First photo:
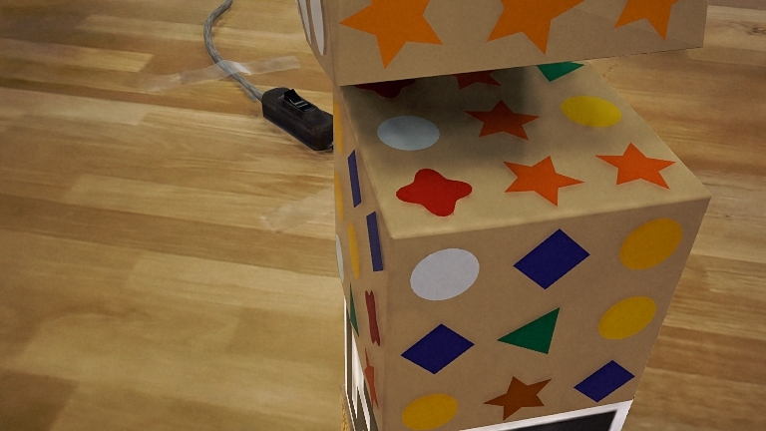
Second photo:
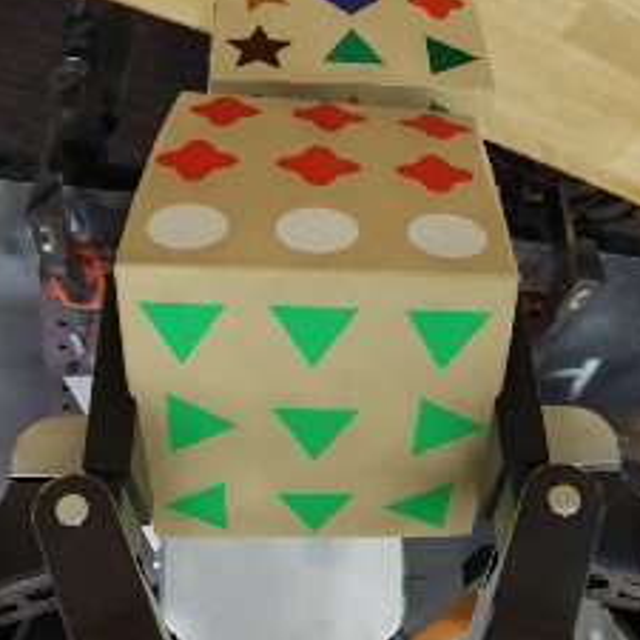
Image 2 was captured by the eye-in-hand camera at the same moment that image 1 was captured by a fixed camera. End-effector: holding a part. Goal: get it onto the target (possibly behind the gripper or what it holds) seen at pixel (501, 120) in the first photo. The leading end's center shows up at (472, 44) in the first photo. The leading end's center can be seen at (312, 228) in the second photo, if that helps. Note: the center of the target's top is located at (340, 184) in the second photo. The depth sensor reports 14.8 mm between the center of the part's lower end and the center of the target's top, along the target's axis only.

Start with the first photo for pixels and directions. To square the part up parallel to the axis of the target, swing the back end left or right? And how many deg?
9 degrees right
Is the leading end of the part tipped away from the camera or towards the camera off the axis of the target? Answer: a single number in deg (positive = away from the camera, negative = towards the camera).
-17
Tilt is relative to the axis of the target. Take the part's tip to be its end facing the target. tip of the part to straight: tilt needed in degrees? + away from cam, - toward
+17°
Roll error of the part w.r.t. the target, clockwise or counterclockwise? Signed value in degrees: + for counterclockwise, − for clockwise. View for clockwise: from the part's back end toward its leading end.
-1
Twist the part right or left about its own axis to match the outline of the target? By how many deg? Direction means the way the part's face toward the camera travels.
1 degree right
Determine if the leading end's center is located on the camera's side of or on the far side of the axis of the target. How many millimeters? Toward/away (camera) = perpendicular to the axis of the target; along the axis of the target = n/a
0.1 mm to the far side
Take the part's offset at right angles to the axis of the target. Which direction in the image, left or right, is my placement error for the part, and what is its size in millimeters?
Left, 7.1 mm
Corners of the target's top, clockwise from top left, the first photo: (329, 62), (576, 42), (719, 193), (390, 235)
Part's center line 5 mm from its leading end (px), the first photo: (471, 15)
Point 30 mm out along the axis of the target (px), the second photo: (346, 300)
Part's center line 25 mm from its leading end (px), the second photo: (314, 302)
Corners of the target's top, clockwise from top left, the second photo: (206, 79), (499, 94), (445, 268), (209, 261)
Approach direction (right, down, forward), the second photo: [-0.04, -0.82, 0.57]
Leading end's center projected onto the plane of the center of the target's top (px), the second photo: (311, 174)
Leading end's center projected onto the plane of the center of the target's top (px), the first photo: (464, 115)
